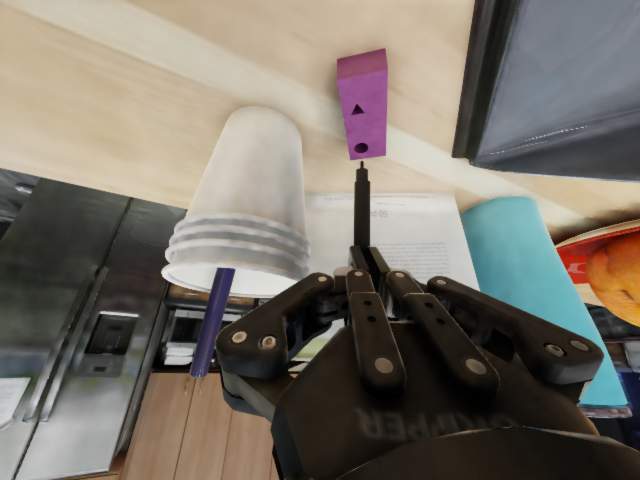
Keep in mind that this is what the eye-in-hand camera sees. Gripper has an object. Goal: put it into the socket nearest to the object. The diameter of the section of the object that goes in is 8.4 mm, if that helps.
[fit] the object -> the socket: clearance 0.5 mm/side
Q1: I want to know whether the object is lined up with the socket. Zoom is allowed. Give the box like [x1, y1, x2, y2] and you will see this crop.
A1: [300, 120, 400, 220]
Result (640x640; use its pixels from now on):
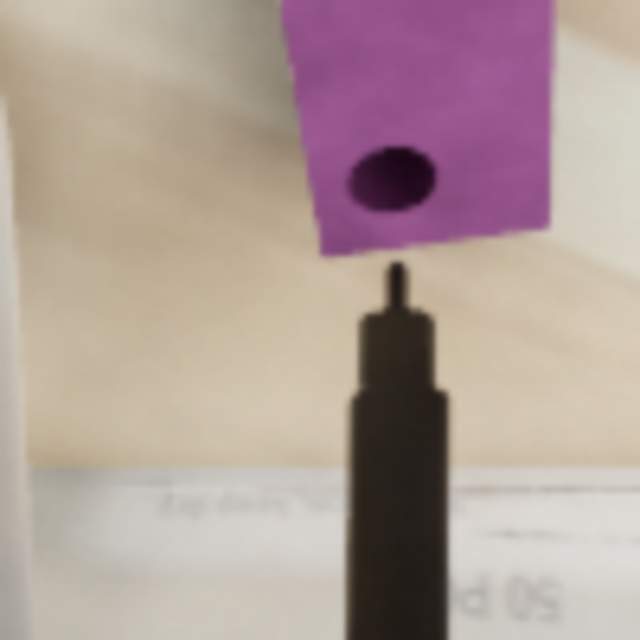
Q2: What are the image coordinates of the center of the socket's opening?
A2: x=392, y=181
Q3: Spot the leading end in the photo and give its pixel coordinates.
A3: x=397, y=263
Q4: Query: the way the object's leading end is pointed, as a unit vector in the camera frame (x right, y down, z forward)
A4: [0.03, -0.99, 0.11]
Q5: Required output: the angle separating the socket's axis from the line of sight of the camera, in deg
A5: 46
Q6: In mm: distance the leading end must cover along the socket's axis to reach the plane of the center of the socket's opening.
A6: 2.9 mm
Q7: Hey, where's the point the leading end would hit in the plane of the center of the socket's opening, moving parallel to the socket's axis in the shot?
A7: x=396, y=243
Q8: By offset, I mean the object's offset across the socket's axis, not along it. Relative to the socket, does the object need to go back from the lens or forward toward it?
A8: Forward toward the lens, 9.4 mm.
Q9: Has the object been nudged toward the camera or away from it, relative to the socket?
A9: Away from it
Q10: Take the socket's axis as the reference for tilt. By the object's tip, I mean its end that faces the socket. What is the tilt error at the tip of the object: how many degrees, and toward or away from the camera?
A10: 17° toward the camera
